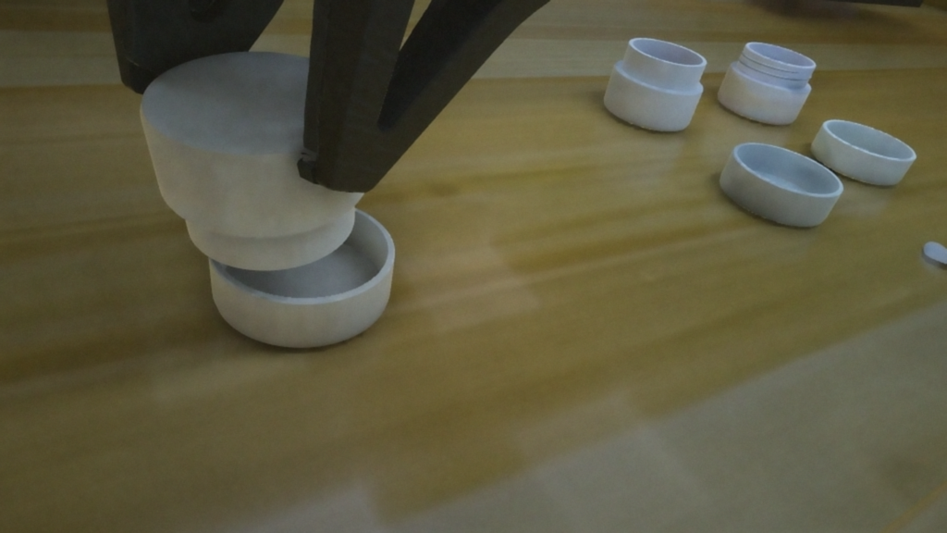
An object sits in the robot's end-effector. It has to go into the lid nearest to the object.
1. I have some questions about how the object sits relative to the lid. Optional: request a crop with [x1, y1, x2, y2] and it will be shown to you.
[110, 0, 500, 390]
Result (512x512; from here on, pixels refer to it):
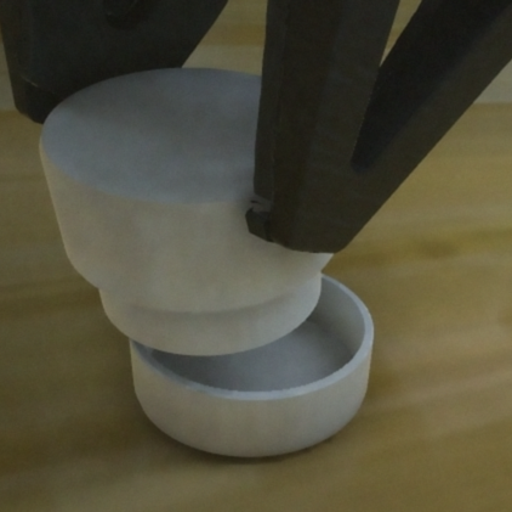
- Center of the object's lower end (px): (214, 284)
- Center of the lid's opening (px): (256, 320)
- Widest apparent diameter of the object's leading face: 220 px
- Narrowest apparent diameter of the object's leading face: 129 px
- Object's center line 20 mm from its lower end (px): (199, 154)
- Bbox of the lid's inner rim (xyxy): [140, 262, 365, 391]
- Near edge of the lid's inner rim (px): (258, 392)
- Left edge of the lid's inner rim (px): (138, 319)
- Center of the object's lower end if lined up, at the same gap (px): (256, 291)
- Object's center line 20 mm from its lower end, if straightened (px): (211, 148)
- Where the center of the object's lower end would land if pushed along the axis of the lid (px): (215, 313)
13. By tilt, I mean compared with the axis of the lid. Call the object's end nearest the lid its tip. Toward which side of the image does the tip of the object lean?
Right
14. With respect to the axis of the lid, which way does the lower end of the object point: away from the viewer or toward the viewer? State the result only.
Away
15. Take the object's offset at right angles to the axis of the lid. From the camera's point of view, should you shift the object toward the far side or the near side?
The near side
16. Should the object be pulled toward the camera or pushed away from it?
pulled
